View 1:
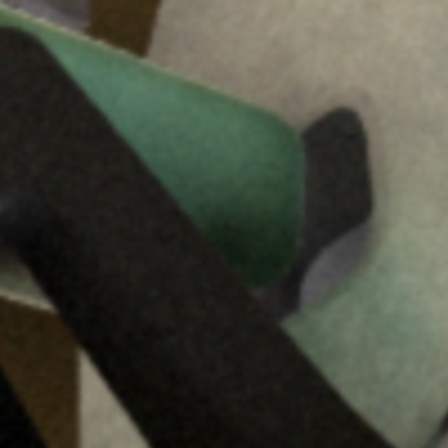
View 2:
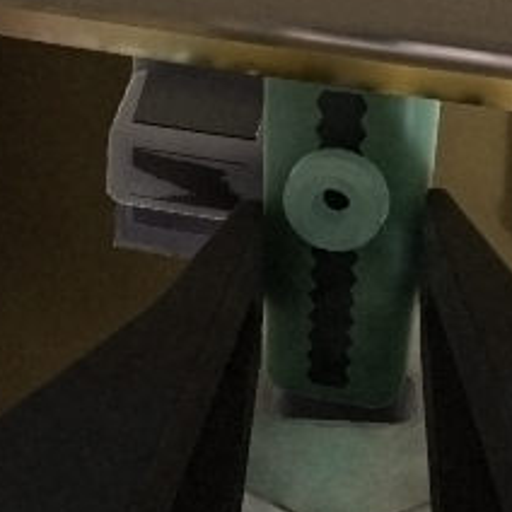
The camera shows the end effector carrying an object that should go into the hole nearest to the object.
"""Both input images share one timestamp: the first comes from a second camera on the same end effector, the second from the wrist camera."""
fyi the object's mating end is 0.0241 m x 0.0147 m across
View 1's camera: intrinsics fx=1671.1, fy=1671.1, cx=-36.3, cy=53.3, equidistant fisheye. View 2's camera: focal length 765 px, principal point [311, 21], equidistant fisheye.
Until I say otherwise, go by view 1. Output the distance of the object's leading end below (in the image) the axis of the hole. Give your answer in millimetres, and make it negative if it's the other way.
0.8
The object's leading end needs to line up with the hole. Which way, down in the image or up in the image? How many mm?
0.8 mm up
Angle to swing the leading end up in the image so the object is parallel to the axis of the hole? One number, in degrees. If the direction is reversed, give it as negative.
0
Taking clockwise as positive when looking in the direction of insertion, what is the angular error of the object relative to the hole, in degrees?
13°
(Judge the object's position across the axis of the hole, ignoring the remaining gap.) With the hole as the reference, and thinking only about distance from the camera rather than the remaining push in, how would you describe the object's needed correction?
Closer to the camera
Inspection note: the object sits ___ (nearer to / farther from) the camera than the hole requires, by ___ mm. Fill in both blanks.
Farther from, 1.6 mm
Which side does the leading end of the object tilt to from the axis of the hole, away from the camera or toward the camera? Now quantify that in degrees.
0 deg
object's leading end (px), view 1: [236, 239]
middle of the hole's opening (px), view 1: [269, 241]
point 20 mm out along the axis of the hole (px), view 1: [59, 167]
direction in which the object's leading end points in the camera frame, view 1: [0.87, 0.32, 0.37]
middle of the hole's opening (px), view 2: [345, 394]
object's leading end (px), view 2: [336, 384]
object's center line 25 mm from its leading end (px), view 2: [344, 264]
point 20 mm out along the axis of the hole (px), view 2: [353, 302]
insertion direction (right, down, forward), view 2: [-0.04, 0.98, 0.22]
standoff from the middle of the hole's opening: 2.0 mm
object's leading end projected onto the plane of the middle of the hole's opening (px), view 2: [335, 392]
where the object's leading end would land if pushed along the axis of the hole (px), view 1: [255, 246]
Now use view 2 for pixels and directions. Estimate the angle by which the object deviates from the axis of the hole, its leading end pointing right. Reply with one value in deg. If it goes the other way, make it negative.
0
